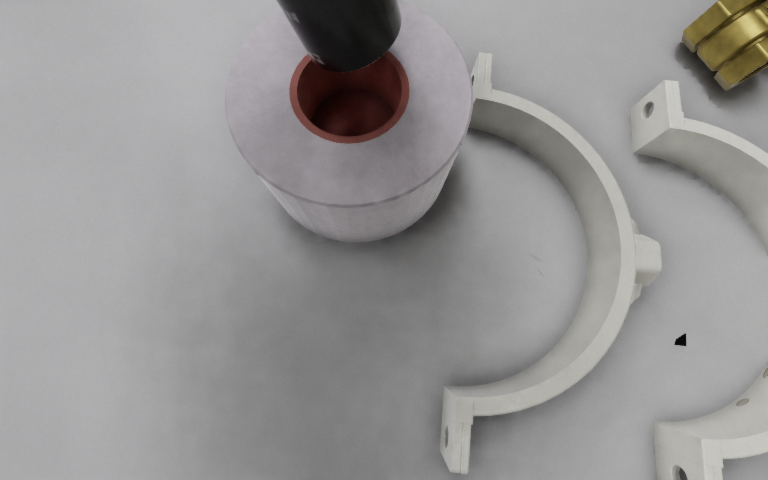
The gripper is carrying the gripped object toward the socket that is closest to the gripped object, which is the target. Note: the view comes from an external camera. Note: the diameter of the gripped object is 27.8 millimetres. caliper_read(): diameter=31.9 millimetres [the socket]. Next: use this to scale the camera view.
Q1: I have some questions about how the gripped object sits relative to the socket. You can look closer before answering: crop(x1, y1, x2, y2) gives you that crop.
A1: crop(250, 0, 450, 200)
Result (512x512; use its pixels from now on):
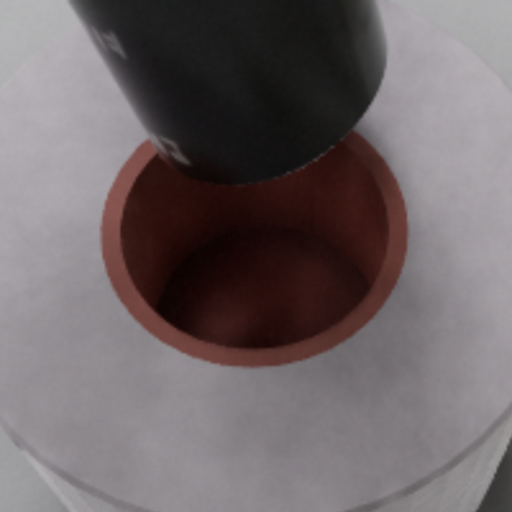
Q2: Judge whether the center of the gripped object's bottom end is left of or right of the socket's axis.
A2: right
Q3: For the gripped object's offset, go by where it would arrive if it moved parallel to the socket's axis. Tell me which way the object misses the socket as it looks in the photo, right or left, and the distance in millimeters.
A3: Right, 3.1 millimeters
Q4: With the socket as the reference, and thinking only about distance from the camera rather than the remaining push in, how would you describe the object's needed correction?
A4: Closer to the camera
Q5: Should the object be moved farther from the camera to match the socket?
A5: No
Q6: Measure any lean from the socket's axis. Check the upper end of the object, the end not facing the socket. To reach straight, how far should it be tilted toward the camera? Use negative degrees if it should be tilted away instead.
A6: 6°
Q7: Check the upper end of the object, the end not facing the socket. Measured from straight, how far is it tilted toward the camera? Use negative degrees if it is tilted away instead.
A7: -6°
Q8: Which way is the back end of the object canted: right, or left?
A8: It's canted left.
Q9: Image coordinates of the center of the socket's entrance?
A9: (254, 228)
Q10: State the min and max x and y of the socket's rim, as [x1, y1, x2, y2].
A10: [120, 115, 388, 348]
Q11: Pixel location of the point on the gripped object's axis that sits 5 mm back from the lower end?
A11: (250, 49)
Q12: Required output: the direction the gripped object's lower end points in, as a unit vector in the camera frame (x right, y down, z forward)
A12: [0.27, 0.30, 0.92]
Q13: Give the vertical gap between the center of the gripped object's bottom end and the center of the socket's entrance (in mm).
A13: 10.9 mm
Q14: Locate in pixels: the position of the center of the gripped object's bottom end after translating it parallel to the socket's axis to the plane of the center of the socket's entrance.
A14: (273, 160)
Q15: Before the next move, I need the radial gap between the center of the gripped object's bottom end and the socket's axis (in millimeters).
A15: 9.7 mm
